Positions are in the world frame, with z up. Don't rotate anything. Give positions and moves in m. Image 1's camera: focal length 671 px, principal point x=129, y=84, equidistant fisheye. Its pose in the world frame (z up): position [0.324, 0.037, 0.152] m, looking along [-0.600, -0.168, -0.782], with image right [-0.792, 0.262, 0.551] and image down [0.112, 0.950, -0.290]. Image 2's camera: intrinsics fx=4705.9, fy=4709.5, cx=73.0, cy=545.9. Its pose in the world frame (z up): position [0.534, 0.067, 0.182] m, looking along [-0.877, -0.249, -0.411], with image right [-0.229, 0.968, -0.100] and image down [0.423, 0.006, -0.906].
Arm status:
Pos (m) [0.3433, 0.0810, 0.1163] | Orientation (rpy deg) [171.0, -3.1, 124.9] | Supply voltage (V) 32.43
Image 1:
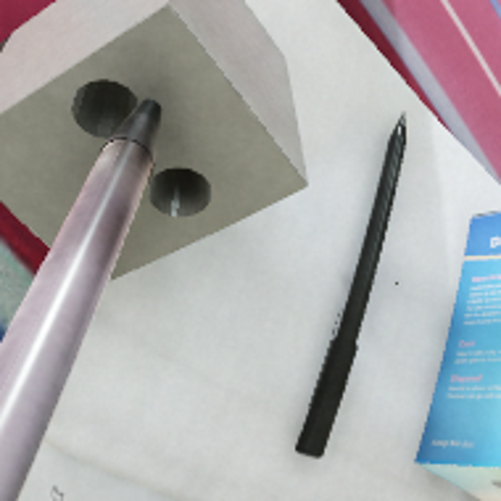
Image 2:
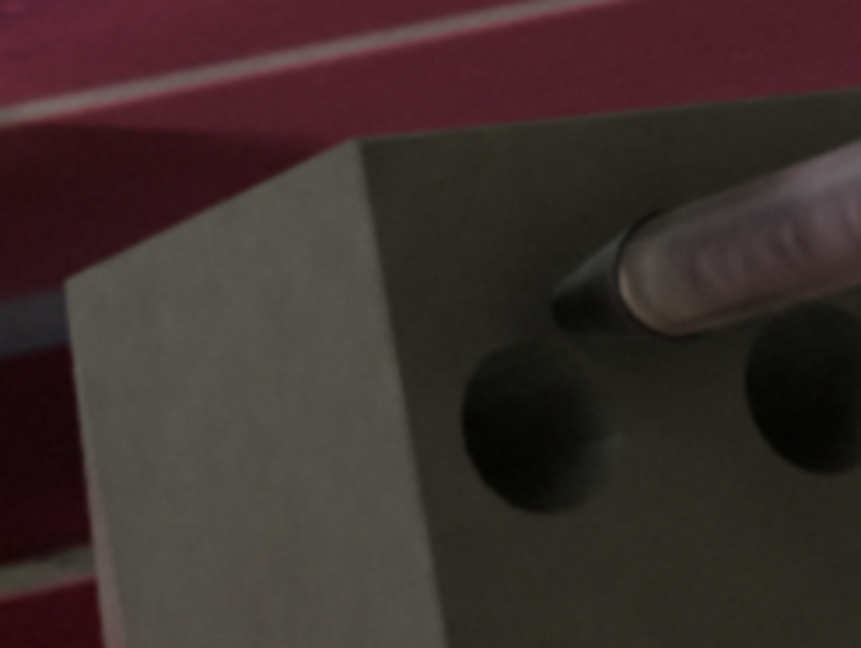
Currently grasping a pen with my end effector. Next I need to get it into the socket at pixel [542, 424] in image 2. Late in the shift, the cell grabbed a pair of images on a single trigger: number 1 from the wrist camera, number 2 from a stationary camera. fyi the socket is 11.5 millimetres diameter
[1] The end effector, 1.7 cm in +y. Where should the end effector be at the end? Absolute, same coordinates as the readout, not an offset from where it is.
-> [0.3433, 0.0980, 0.1163]

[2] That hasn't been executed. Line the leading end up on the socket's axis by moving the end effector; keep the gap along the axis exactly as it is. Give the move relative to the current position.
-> [0.0051, -0.0012, -0.0057]
